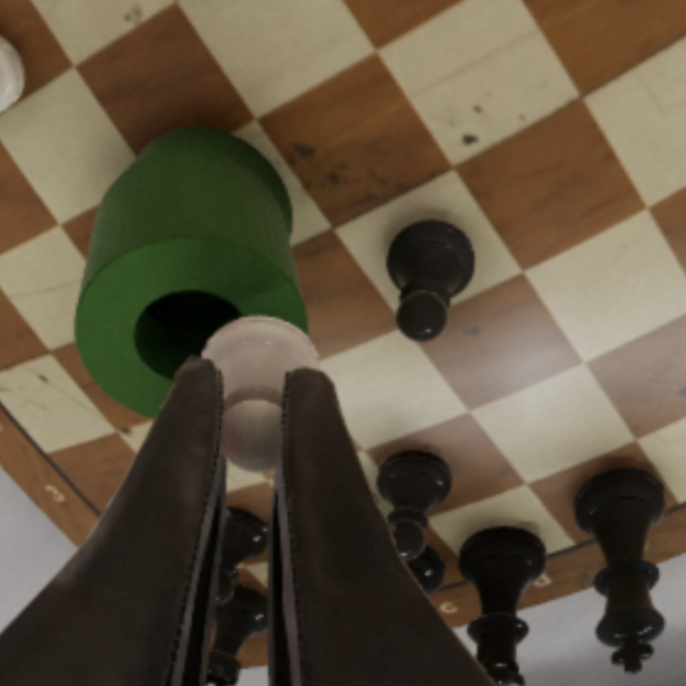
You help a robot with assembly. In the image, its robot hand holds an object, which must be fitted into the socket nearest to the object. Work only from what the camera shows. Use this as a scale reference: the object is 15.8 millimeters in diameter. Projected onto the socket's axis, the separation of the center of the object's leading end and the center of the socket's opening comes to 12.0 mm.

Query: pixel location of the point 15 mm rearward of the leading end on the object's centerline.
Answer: (257, 418)
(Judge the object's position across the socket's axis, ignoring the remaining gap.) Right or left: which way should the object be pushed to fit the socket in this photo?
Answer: It should be pushed to the left.
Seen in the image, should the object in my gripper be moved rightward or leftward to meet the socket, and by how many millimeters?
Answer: Leftward, 9 mm
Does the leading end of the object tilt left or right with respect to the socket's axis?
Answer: right
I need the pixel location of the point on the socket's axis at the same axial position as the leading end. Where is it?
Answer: (192, 387)
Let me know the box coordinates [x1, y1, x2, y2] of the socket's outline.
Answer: [133, 290, 248, 382]
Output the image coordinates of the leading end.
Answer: (260, 369)
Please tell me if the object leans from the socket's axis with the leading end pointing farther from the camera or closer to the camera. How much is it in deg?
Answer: 13° farther
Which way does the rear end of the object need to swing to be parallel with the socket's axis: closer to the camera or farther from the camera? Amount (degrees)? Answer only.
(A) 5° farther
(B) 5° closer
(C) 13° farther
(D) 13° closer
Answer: C
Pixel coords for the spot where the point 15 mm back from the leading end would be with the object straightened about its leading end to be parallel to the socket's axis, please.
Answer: (270, 440)
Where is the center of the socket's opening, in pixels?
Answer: (191, 338)
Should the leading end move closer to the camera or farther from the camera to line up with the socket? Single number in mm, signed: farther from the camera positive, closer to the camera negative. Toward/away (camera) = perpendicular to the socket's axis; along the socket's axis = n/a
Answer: +2
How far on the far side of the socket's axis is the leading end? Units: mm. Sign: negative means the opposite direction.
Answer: -2
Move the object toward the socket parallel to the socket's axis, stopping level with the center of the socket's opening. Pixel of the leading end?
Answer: (253, 321)
